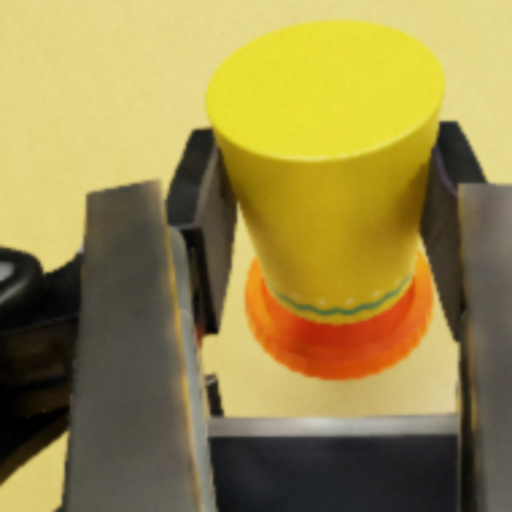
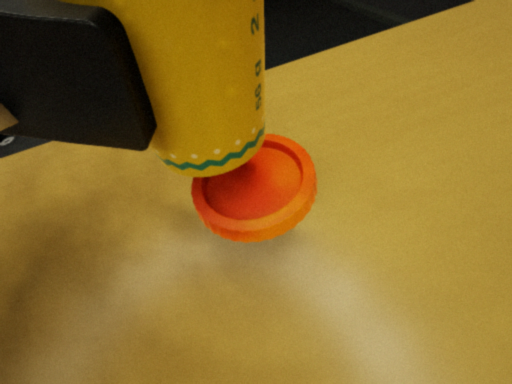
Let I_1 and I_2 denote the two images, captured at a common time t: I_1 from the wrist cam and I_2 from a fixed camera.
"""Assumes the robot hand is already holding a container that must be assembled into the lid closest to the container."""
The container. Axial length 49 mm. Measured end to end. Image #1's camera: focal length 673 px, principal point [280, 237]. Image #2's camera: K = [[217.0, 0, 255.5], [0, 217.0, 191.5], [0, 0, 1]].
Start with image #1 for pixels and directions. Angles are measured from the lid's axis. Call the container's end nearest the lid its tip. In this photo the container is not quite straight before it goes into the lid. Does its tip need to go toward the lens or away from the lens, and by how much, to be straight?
Away from the lens, 3°
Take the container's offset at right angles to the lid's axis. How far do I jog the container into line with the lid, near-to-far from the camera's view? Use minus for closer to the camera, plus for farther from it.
+8.7 mm
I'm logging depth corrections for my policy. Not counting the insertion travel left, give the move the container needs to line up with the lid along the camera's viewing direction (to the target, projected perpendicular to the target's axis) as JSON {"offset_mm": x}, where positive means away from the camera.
{"offset_mm": 8.7}
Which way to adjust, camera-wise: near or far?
Far.
